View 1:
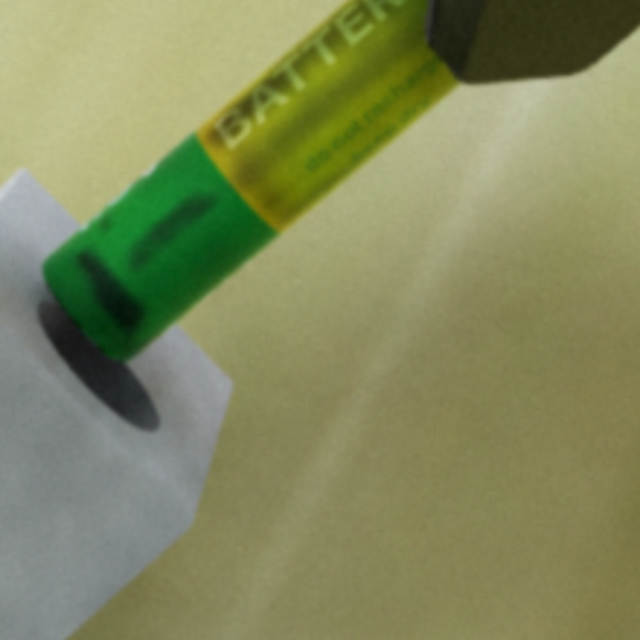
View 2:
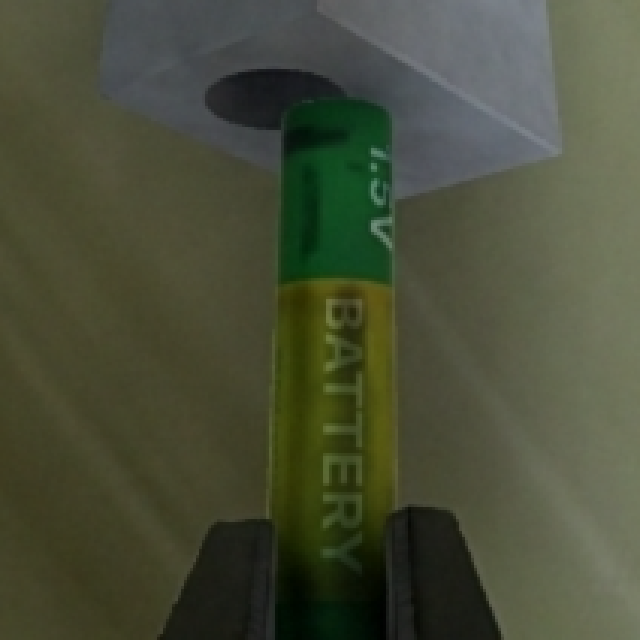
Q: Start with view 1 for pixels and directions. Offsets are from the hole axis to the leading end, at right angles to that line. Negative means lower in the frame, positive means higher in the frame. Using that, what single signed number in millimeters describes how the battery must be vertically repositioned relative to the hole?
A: -3.8 mm
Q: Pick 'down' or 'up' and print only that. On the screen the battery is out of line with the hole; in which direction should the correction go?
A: down
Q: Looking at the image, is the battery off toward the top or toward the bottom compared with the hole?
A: It's off toward the top of the image.
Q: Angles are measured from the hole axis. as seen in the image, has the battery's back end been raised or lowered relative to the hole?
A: it's been lowered.
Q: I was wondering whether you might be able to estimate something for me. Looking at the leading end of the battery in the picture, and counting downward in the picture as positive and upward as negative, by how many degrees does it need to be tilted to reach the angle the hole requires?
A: +3°
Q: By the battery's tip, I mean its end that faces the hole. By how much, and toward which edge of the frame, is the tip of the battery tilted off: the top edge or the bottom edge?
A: 3° toward the top edge
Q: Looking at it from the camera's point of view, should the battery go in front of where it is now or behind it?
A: front
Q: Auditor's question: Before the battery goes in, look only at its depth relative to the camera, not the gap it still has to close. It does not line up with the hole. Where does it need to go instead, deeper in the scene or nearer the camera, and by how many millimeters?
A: Nearer the camera, 4.4 mm
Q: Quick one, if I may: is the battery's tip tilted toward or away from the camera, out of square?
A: Toward
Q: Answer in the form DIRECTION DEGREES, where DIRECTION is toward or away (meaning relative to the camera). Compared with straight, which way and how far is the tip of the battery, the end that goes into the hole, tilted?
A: toward 3
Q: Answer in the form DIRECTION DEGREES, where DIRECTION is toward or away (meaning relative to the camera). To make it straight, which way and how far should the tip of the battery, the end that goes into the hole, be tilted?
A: away 3
